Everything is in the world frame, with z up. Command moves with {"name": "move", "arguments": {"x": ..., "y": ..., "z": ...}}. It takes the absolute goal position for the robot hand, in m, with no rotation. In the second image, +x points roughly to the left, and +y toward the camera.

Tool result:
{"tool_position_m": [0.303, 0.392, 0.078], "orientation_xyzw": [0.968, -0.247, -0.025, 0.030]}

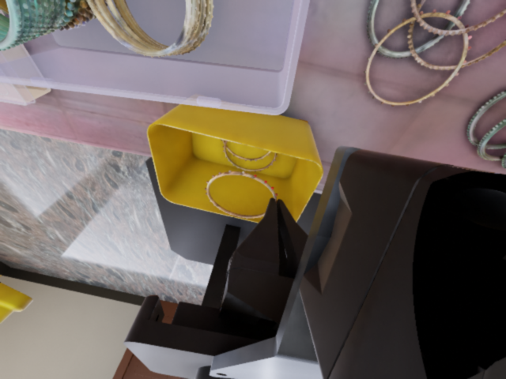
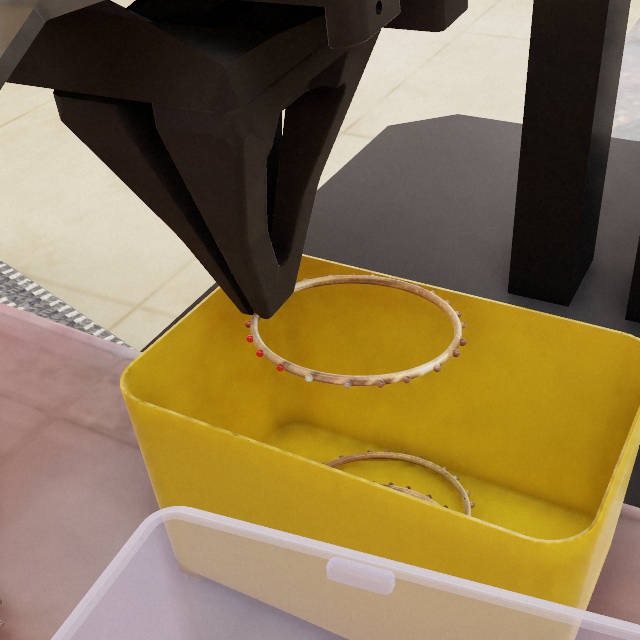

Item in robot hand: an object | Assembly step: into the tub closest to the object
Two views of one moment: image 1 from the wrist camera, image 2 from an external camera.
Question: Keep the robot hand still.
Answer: {"name": "move", "arguments": {"x": 0.303, "y": 0.392, "z": 0.078}}
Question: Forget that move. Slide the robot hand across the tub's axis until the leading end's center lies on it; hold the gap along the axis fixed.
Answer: {"name": "move", "arguments": {"x": 0.295, "y": 0.398, "z": 0.078}}
